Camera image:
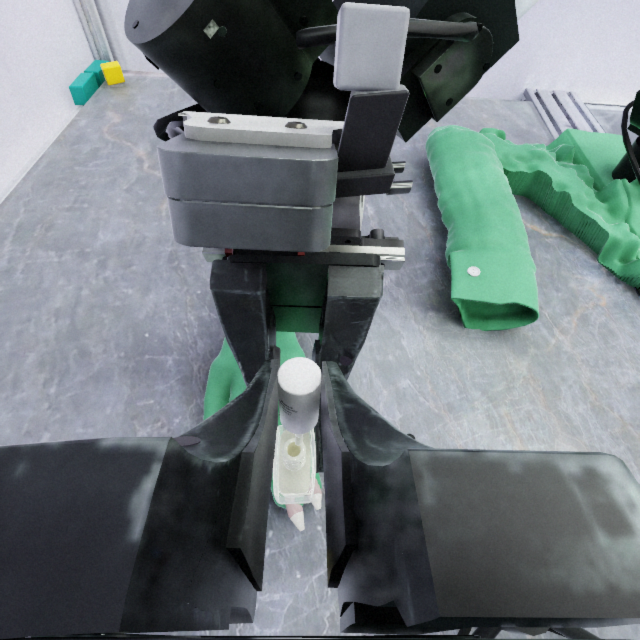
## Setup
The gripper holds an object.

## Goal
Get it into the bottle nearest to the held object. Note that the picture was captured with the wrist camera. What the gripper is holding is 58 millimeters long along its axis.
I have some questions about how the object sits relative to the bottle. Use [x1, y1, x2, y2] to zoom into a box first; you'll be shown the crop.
[240, 390, 340, 490]
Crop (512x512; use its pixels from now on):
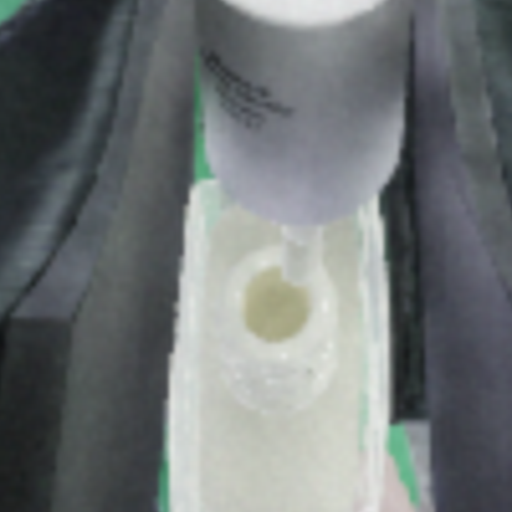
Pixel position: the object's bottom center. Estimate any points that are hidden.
(302,273)
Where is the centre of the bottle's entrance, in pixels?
(276,302)
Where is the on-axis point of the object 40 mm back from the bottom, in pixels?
(303,53)
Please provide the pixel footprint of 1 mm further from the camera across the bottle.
10.9
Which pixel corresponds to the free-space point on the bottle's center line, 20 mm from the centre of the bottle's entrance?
(275,225)
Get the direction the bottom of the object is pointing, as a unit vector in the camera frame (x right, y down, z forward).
[-0.04, 0.65, 0.76]
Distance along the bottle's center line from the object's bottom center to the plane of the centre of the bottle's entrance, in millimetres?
7.9 mm
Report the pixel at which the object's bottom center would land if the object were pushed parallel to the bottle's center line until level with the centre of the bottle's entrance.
(301,301)
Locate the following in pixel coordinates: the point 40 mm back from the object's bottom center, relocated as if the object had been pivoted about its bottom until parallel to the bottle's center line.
(305,90)
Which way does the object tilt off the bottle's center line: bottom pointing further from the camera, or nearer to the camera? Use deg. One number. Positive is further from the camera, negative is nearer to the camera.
-4.2
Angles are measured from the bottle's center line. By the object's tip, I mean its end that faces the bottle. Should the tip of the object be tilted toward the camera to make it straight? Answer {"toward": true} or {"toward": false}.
{"toward": false}
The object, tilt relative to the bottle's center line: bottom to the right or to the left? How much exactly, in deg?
right, 0.1°
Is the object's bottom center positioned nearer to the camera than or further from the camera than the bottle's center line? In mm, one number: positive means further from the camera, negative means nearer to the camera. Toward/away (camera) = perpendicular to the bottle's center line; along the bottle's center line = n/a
0.0
